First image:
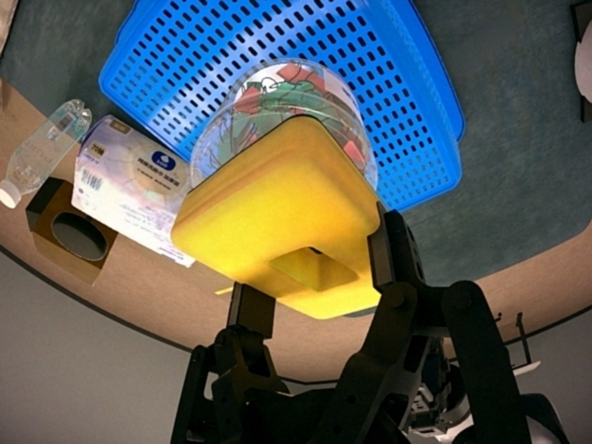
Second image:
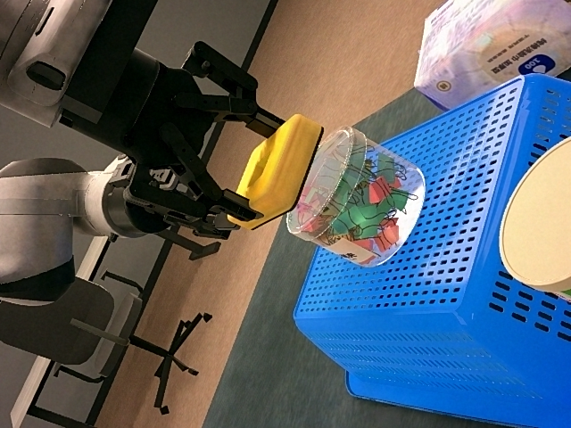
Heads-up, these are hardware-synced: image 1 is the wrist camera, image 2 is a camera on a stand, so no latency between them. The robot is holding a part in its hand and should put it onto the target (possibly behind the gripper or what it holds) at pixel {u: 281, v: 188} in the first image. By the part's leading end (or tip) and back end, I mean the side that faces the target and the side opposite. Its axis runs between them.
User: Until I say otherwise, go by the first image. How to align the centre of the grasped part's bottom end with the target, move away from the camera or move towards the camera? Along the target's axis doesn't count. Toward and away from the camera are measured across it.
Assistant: towards

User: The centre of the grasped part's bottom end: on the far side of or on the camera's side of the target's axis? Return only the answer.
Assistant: far side

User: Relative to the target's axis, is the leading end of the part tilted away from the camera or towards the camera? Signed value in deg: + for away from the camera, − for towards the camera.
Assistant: -2

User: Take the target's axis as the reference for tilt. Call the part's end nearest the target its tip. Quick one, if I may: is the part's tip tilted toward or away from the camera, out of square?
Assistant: Toward

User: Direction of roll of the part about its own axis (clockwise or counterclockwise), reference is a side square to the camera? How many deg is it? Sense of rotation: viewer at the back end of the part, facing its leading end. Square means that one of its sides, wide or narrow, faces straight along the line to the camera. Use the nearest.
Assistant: counterclockwise, 33°

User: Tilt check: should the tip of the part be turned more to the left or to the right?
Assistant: right

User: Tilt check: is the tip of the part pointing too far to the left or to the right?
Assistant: left
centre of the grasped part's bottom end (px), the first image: [314, 228]
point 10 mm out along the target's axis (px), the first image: [279, 202]
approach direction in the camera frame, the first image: [0.05, -0.76, 0.65]
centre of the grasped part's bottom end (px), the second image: [285, 182]
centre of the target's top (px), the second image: [318, 178]
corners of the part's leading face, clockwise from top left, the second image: [277, 160], [327, 124], [296, 209], [250, 232]
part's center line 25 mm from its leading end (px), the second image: [258, 169]
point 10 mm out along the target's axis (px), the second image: [308, 173]
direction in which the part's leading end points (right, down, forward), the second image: [0.88, 0.41, 0.25]
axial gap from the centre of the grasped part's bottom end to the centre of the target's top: 19 mm
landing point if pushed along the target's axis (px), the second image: [305, 192]
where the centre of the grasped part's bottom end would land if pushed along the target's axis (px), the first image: [314, 200]

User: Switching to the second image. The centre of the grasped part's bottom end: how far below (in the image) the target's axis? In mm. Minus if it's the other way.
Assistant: 15
